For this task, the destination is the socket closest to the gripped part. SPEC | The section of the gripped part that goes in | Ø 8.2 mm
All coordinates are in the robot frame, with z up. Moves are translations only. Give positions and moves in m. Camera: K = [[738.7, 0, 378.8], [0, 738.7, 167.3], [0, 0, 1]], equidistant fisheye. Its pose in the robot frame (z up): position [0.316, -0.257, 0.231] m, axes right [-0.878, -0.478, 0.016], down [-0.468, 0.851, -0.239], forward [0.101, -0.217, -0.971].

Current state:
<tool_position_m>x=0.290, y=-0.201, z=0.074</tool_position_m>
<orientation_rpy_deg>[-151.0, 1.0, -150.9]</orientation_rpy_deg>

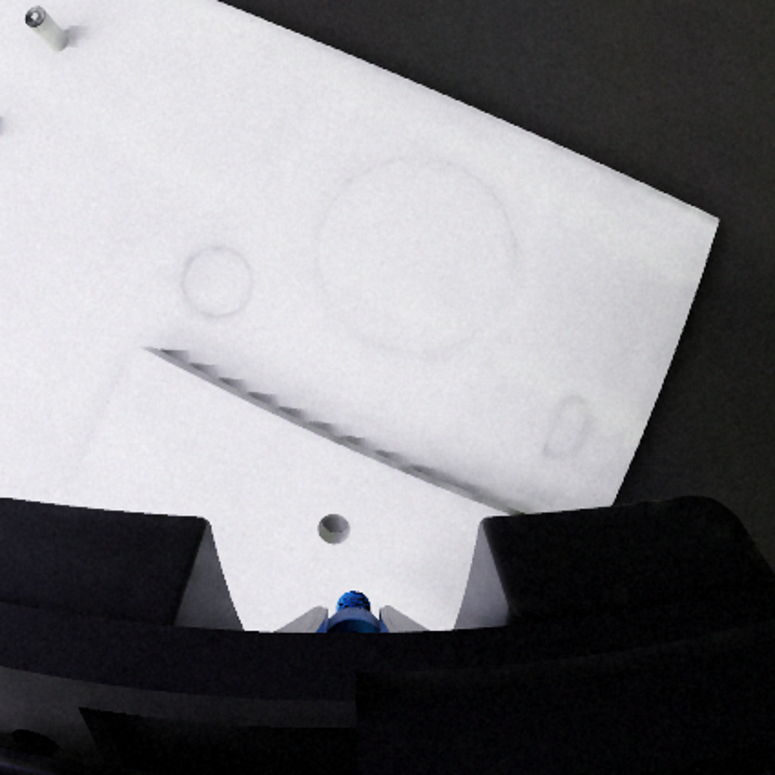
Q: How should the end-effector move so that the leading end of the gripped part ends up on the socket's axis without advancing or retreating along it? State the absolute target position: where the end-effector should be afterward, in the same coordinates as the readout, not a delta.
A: x=0.300, y=-0.207, z=0.074
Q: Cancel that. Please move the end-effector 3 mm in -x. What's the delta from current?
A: x=-0.003, y=0.000, z=0.000
